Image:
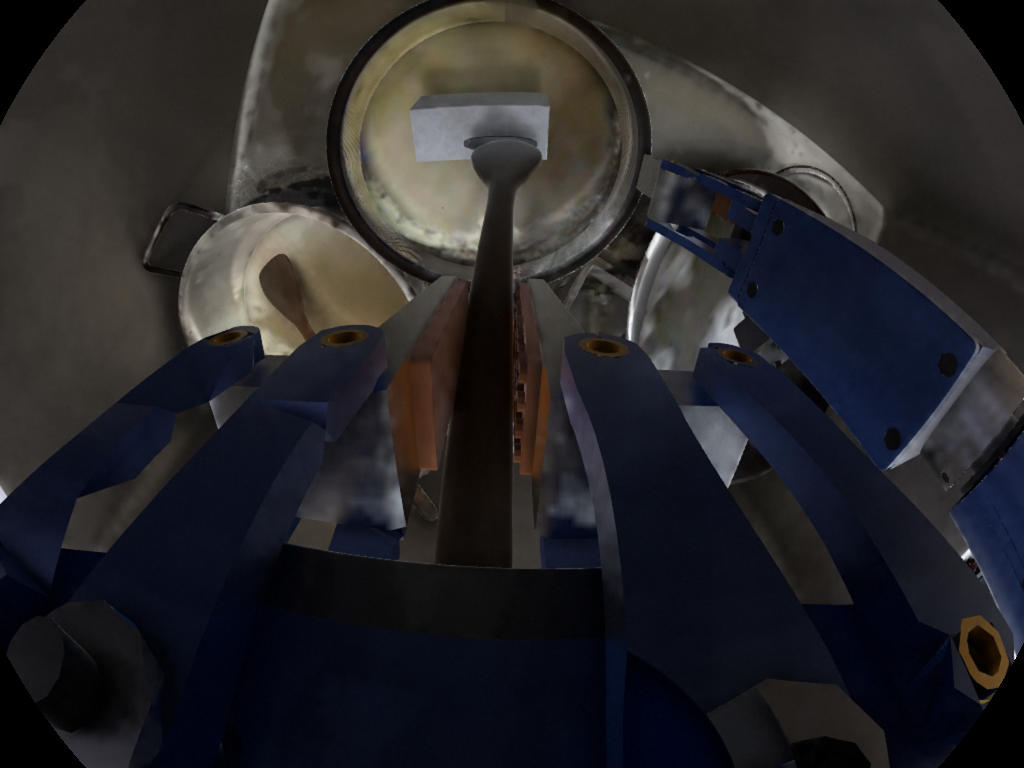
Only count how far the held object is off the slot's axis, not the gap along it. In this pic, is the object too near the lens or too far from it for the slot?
Too near
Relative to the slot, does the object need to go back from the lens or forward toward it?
Back from the lens, 1.3 mm.
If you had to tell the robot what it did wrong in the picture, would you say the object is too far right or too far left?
I'd say it's too far right.
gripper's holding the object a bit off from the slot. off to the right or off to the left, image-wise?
to the right
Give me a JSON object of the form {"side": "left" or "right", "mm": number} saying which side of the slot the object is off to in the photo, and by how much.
{"side": "right", "mm": 4.7}
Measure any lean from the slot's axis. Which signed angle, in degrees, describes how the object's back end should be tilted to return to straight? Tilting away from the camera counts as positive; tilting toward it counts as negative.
+5°
